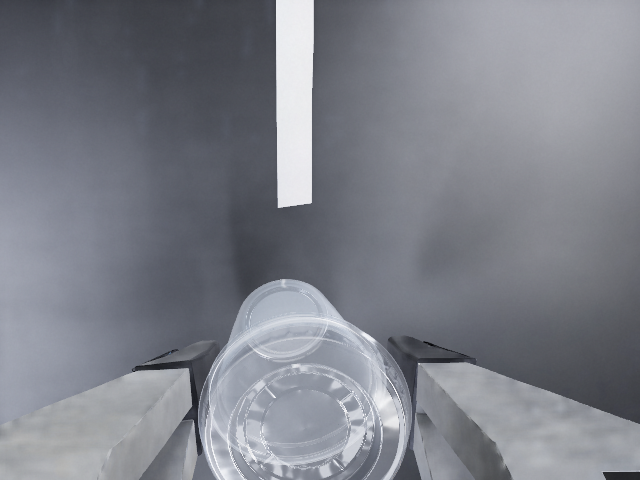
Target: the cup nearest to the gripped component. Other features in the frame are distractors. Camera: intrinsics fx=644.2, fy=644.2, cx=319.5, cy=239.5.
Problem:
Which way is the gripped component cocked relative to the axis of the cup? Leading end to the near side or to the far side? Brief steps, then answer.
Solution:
If it were straight, the gripped component would be seen about 39° from end-on
It's seen about 28° from end-on
Its rear end leans 39 - 28 = 11° to the near side, so its leading end points to the far side
So: far side
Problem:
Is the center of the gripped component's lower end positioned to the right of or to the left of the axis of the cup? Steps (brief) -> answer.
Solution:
Leading end at [305, 418], cup at [298, 395]
Gap along the axis ≈ 11.8 mm
Pushed straight on, it lands at [299, 386]
Its miss has a component of 2.8 px right
Scale that way ≈ 4.22 px/mm
Offset = 2.8 / 4.22 = 0.7 mm
So: right
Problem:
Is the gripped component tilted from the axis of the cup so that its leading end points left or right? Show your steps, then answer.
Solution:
Leading end at [305, 418]
10 mm back along its center line: [305, 441]
If it were straight, that would be at [311, 449]
The difference has a component of 4.1 px left
At about 4.88 px/mm, that's 4.1 / 4.88 = 0.8 mm
Its rear end leans asin(0.8 / 10) = 5° that way, so its leading end points right
So: right
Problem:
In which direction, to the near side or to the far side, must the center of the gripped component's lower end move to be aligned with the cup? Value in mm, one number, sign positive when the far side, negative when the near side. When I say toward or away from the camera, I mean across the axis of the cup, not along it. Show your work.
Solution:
Leading end at [305, 418], cup at [298, 395]
Gap along the axis ≈ 11.8 mm
Pushed straight on, it lands at [299, 386]
Its miss has a component of 8.4 px to the near side
Scale that way ≈ 3.45 px/mm
Offset = 8.4 / 3.45 = 2.4 mm
So: 2.4
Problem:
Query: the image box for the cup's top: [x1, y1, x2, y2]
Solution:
[204, 314, 387, 467]
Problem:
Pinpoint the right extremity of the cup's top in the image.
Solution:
[388, 377]
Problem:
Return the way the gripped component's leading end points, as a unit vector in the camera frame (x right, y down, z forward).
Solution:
[-0.03, -0.21, 0.98]
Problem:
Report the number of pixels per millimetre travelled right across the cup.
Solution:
4.2
